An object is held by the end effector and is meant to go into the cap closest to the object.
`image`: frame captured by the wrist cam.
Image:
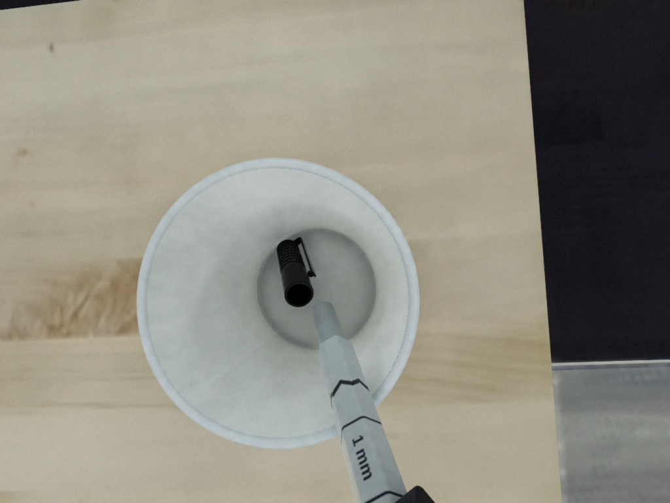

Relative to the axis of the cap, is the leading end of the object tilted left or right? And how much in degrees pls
Right, 0.6 degrees
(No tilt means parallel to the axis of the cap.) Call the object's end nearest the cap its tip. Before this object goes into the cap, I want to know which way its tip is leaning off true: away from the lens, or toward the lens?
Away from the lens
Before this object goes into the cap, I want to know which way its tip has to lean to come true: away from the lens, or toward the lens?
Toward the lens
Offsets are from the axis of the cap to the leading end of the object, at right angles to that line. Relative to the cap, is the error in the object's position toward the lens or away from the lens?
Toward the lens
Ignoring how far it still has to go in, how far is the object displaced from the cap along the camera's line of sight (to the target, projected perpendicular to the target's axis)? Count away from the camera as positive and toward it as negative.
-2.4 mm
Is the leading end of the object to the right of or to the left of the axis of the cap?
Right
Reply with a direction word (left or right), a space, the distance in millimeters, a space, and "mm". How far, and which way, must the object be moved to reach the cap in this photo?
left 7.2 mm
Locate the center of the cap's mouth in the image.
(299, 294)
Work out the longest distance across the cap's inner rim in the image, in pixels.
25 px
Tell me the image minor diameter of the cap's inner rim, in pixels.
21 px
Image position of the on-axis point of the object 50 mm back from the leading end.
(349, 396)
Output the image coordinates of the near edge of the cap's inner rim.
(296, 284)
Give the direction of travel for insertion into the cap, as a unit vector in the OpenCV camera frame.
[-0.20, -0.42, 0.89]
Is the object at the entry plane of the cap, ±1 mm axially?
No
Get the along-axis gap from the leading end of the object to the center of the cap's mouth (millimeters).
20.8 mm
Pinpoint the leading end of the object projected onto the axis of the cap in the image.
(306, 322)
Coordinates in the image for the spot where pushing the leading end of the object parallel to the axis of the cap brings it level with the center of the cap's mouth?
(314, 285)
